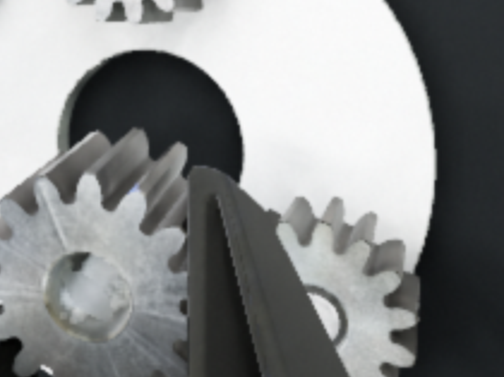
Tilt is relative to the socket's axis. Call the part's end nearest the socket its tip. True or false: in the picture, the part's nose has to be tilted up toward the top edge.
False

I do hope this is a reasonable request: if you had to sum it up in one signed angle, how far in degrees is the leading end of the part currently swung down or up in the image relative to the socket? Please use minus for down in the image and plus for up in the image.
+8°

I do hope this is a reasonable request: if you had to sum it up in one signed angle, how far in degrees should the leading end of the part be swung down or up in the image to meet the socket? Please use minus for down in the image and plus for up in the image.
-8°

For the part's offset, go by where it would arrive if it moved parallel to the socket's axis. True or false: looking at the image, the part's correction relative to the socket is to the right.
False

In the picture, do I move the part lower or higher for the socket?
Move it higher in the picture.
